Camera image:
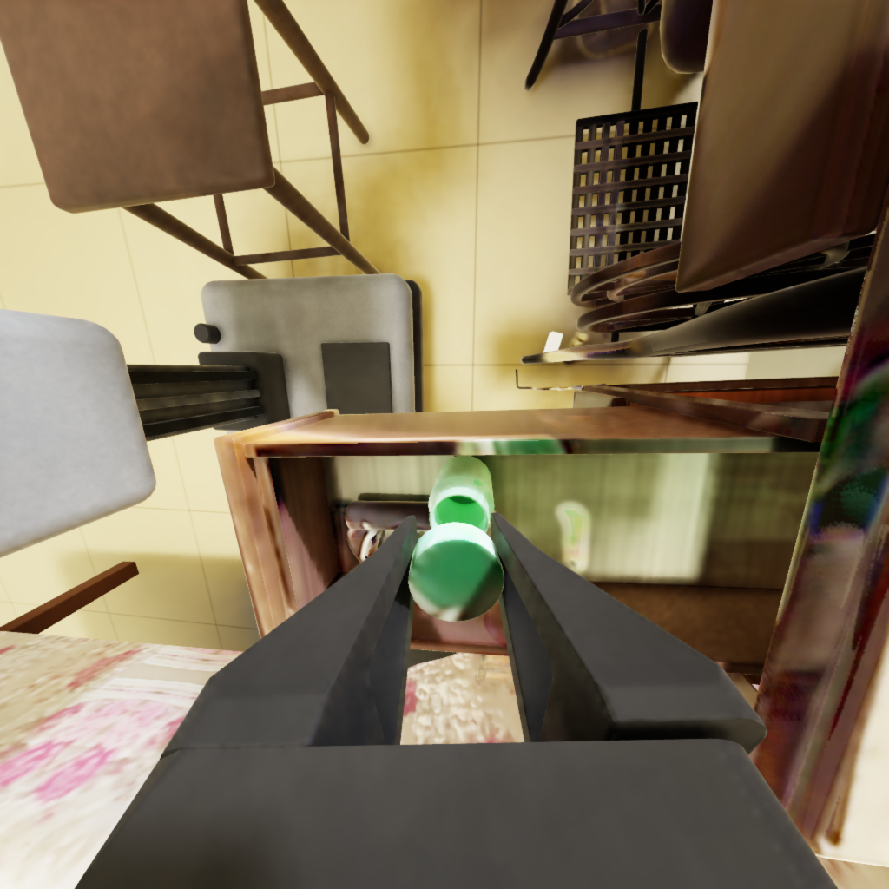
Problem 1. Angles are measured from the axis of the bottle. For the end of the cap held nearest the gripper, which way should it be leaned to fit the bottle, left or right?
left
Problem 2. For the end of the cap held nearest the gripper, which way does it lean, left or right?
right
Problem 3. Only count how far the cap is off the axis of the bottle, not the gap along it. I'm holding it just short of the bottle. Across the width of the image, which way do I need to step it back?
To the left.
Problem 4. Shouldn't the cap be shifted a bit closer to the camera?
Yes
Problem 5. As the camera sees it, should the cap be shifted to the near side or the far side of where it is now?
the near side
